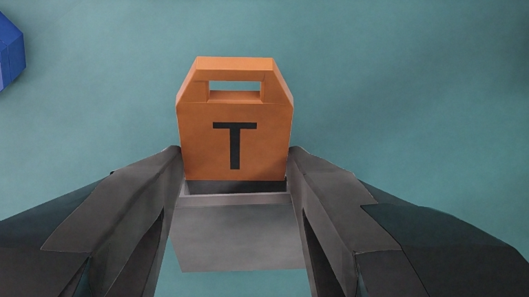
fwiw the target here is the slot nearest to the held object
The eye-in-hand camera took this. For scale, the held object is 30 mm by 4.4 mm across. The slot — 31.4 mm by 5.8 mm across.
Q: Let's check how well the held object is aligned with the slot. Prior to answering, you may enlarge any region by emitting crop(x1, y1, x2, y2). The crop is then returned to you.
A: crop(130, 20, 360, 250)
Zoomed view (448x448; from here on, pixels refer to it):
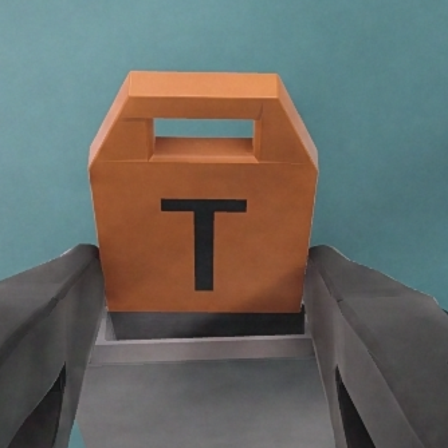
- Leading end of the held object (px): (204, 301)
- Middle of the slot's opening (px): (205, 322)
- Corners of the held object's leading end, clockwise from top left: (109, 288), (299, 290), (300, 313), (107, 312)
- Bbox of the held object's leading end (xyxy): [107, 288, 300, 313]
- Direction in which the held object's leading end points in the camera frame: [-0.04, 0.59, 0.81]
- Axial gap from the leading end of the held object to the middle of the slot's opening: 2.3 mm
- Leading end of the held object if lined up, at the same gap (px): (204, 313)
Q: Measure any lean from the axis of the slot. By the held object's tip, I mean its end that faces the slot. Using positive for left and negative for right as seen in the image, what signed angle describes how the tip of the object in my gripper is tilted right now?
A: 4°
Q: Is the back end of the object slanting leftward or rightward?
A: It slants rightward.
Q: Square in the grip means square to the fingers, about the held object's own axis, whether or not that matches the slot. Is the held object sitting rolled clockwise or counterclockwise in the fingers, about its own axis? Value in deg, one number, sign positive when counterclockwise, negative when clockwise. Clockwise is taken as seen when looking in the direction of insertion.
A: 0
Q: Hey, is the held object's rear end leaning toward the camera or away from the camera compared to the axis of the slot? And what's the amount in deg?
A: 1° toward
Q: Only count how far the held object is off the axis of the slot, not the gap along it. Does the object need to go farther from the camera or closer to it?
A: Closer to the camera, by 2.4 mm.
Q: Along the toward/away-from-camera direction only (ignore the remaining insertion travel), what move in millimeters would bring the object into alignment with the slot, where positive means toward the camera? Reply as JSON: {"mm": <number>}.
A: {"mm": 2.4}
